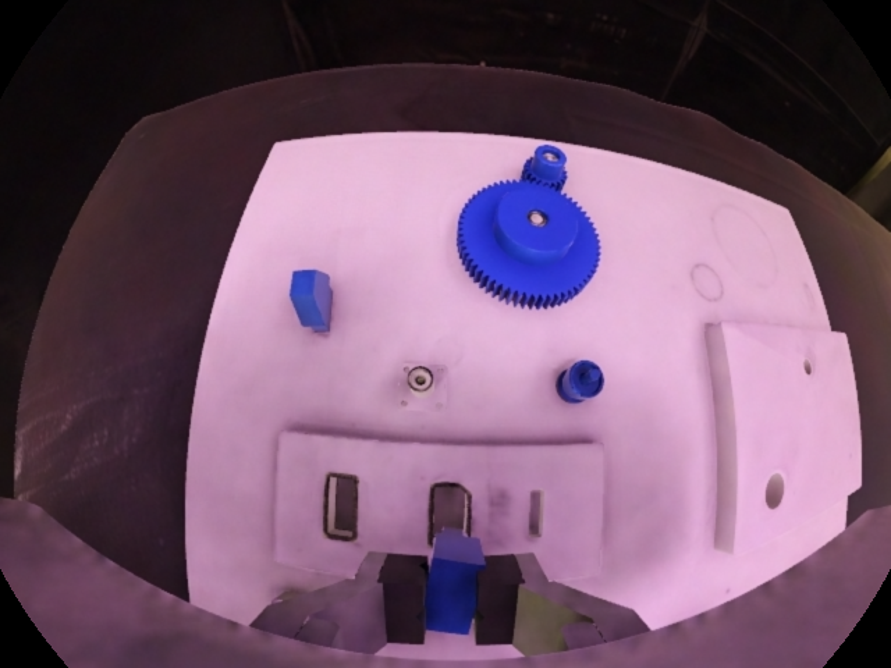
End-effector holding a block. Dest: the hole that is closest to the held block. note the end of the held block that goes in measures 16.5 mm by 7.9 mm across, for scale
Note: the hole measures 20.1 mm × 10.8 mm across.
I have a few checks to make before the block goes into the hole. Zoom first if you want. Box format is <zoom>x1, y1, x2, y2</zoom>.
<zoom>370, 460, 530, 620</zoom>
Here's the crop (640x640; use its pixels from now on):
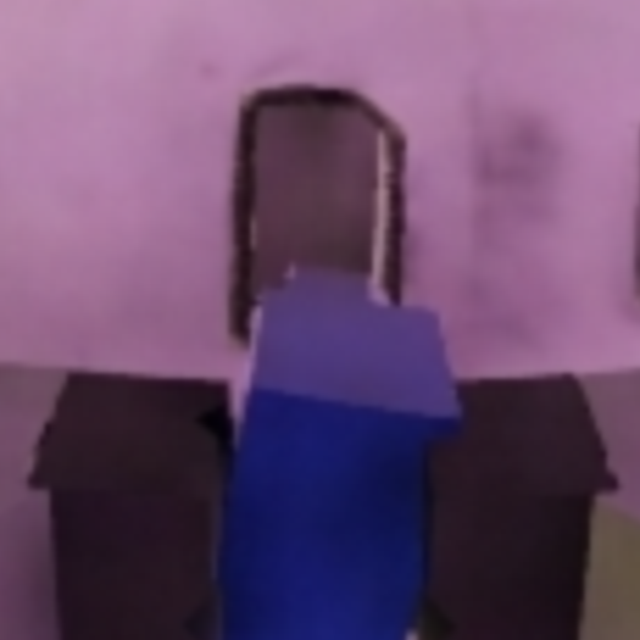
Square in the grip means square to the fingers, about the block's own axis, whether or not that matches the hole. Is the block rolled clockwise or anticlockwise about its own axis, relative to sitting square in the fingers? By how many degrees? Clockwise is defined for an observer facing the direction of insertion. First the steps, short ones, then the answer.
Across its leading end, its midline runs from (270, 358) to (376, 373)
Square in the fingers, that would run from (269, 365) to (377, 366)
So it's rolled about 9° clockwise
So: Clockwise, 9 deg
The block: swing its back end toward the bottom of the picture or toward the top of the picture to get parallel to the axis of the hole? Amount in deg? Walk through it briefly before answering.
Leading end at (323, 366)
20 mm back along its center line: (322, 500)
If it were straight, that would be at (332, 457)
The difference has a component of 44.2 px toward the bottom of the picture
At about 14.35 px/mm, that's 44.2 / 14.35 = 3.1 mm
Its back end leans asin(3.1 / 20) = 9° that way, so its leading end points toward the top of the picture
So: Up, 9 deg
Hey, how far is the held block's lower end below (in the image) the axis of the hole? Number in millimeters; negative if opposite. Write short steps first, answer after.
Leading end at (323, 366), hole at (318, 224)
Gap along the axis ≈ 13.2 mm
Pushed straight in, it lands at (319, 322)
Its miss has a component of 98.1 px toward the bottom of the picture
Scale that way ≈ 11.28 px/mm
Offset = 98.1 / 11.28 = 8.7 mm
So: 8.7
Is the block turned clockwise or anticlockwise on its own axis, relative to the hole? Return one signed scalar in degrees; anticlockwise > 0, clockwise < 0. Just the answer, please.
-7
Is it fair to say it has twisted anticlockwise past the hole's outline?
No
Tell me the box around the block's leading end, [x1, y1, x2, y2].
[255, 264, 389, 457]
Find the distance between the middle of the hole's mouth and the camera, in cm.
11.9 cm
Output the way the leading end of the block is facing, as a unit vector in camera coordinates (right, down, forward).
[0.02, 0.18, 0.98]
